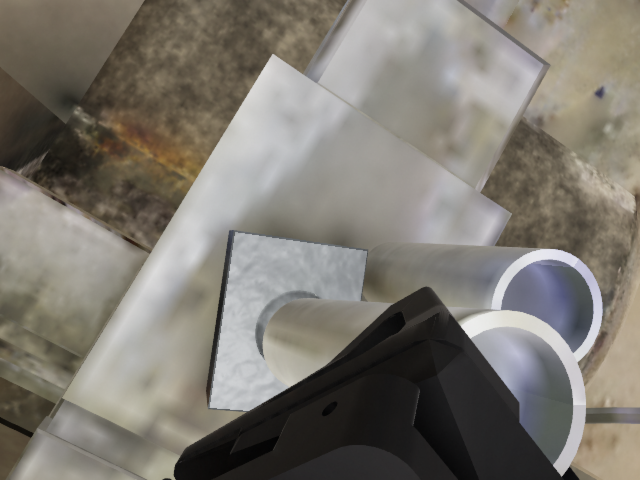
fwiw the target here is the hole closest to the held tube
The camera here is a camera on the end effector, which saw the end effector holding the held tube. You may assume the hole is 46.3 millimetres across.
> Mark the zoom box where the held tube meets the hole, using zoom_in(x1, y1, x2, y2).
zoom_in(230, 270, 380, 420)
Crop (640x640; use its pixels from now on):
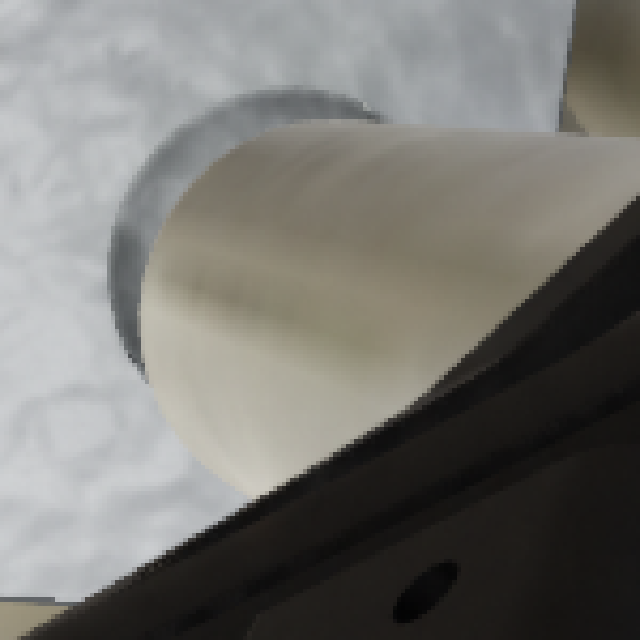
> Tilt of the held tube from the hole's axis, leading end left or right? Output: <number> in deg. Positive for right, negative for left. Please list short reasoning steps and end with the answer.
Leading end at [327, 312]
30 mm back along its center line: [407, 338]
If it were straight, that would be at [382, 364]
The difference has a component of 25.4 px right
At about 9.14 px/mm, that's 25.4 / 9.14 = 2.8 mm
Its back end leans asin(2.8 / 30) = 5° that way, so its leading end points left
Final answer: -5
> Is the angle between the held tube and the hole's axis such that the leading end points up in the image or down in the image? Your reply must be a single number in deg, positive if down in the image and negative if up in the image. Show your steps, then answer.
Leading end at [327, 312]
30 mm back along its center line: [407, 338]
If it were straight, that would be at [382, 364]
The difference has a component of 25.0 px up in the image
At about 9.34 px/mm, that's 25.0 / 9.34 = 2.7 mm
Its back end leans asin(2.7 / 30) = 5° that way, so its leading end points down in the image
Final answer: 5
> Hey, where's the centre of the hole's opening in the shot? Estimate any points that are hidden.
[286, 265]
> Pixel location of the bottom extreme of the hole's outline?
[286, 443]
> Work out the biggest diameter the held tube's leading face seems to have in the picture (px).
389 px
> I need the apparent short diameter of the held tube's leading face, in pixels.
364 px
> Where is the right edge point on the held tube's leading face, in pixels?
[507, 303]
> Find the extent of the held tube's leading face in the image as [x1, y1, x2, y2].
[139, 119, 507, 508]
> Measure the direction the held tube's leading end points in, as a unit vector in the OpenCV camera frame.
[-0.31, 0.08, 0.95]
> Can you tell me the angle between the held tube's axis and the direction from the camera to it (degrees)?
17°
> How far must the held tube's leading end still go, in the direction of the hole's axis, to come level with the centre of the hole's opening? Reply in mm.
Unclear when looking along the axis: roughly 19 to 53 mm. A side view would help.
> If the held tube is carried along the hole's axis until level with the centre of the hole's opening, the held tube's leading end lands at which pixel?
[283, 270]
